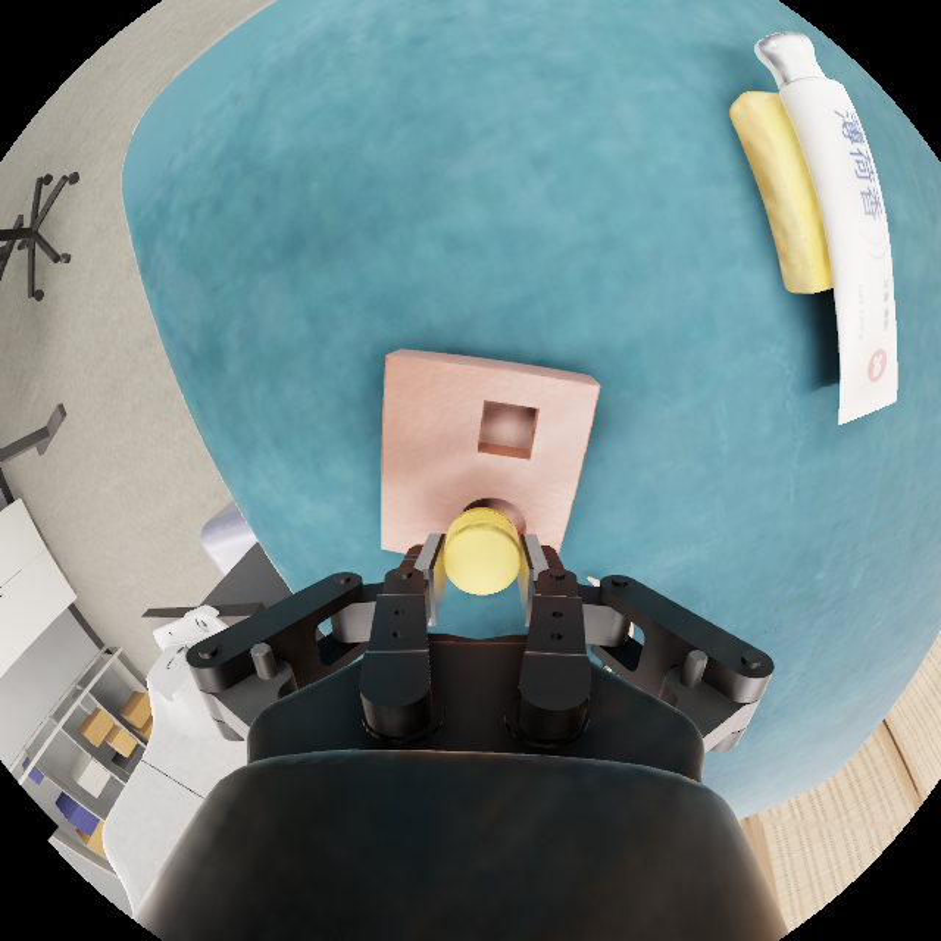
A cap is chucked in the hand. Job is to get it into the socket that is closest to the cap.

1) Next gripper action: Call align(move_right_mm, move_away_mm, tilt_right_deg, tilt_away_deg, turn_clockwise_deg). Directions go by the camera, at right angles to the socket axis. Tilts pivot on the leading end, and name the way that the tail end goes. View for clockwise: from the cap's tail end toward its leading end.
align(3.2, 1.9, -3, 12, 0)
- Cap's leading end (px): (482, 541)
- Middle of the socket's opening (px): (491, 528)
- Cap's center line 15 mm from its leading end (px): (482, 556)
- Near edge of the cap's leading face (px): (486, 507)
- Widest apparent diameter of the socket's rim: 69 px
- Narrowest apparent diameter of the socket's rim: 58 px
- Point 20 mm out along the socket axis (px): (488, 554)
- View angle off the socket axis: 32.8°
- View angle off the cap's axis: 22.6°
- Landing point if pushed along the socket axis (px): (485, 523)
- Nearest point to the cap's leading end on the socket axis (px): (489, 546)
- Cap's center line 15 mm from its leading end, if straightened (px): (479, 563)
